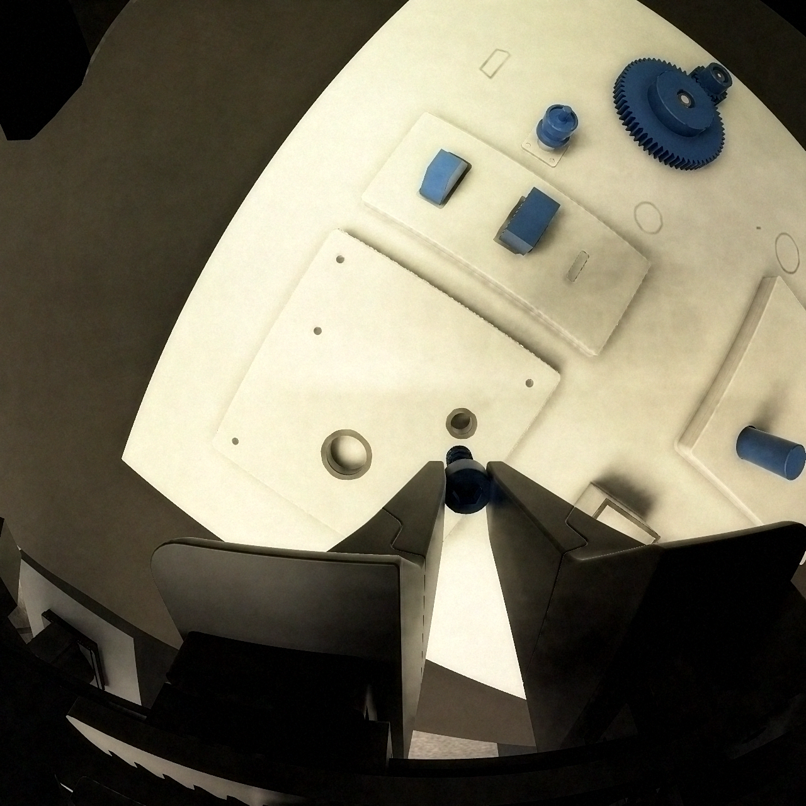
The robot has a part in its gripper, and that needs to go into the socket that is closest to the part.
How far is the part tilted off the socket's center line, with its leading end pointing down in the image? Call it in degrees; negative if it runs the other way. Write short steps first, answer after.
Leading end at (458, 457)
20 mm back along its center line: (464, 480)
If it were straight, that would be at (463, 478)
The difference has a component of 2.0 px down in the image
At about 3.49 px/mm, that's 2.0 / 3.49 = 0.6 mm
Its back end leans asin(0.6 / 20) = 2° that way, so its leading end points up in the image
So: -2

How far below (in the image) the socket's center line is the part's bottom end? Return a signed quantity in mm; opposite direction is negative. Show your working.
Leading end at (458, 457), socket at (461, 423)
Gap along the axis ≈ 36.7 mm
Pushed straight in, it lands at (452, 431)
Its miss has a component of 7.3 px down in the image
Scale that way ≈ 2.44 px/mm
Offset = 7.3 / 2.44 = 3.0 mm
So: +3.0

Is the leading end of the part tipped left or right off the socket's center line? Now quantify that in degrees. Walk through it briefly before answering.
Leading end at (458, 457)
20 mm back along its center line: (464, 480)
If it were straight, that would be at (463, 478)
The difference has a component of 0.8 px right
At about 3.69 px/mm, that's 0.8 / 3.69 = 0.2 mm
Its back end leans asin(0.2 / 20) = 1° that way, so its leading end points left
So: 1° left

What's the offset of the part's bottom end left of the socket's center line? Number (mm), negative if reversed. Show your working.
Leading end at (458, 457), socket at (461, 423)
Gap along the axis ≈ 36.7 mm
Pushed straight in, it lands at (452, 431)
Its miss has a component of 9.0 px left
Scale that way ≈ 2.48 px/mm
Offset = 9.0 / 2.48 = 3.6 mm
So: +3.6
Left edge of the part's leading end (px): (445, 457)
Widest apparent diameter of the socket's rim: 22 px
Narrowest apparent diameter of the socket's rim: 21 px
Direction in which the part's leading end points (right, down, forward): [0.05, -0.19, 0.98]
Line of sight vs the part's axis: 19°
